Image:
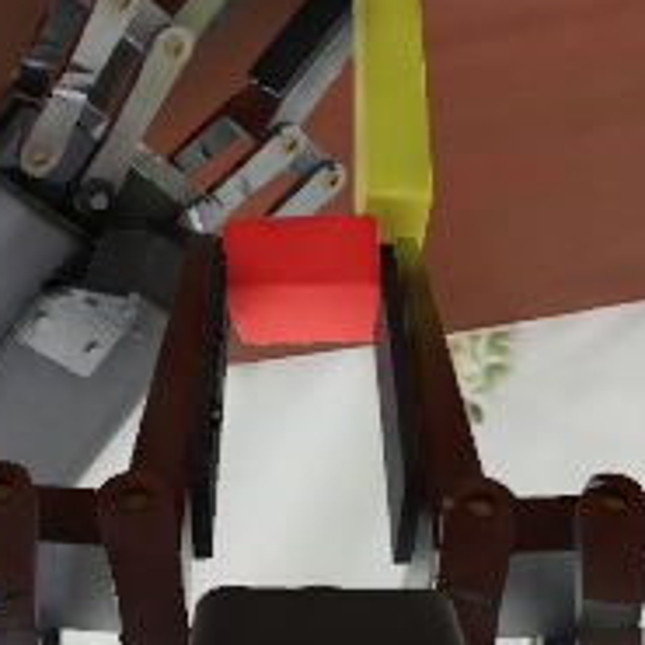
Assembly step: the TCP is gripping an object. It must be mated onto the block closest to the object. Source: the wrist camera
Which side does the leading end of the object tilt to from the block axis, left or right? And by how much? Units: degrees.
0°

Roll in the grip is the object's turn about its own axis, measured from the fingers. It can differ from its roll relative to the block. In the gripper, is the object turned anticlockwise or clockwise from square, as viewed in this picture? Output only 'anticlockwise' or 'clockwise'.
anticlockwise

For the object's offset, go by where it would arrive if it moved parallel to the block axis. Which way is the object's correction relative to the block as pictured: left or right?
Right

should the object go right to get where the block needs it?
yes

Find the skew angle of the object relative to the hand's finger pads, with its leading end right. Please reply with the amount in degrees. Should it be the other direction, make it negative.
0

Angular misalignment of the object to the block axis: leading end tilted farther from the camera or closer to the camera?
Closer

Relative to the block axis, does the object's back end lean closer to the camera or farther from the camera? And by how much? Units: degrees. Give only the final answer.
9° farther

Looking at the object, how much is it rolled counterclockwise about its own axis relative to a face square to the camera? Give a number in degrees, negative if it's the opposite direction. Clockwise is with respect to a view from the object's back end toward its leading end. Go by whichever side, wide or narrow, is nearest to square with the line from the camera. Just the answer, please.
6

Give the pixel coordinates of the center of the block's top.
(392, 236)

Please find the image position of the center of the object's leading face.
(306, 247)

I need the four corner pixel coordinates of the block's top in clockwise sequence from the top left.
(364, 193), (433, 195), (416, 275), (354, 273)

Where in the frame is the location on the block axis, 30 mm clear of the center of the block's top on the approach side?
(396, 366)

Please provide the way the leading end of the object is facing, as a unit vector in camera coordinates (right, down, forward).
[0.02, -0.86, 0.51]

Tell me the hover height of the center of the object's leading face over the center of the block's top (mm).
3.0

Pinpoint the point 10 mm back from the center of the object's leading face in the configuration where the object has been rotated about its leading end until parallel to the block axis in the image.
(305, 289)

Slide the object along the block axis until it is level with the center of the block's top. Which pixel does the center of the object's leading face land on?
(307, 235)
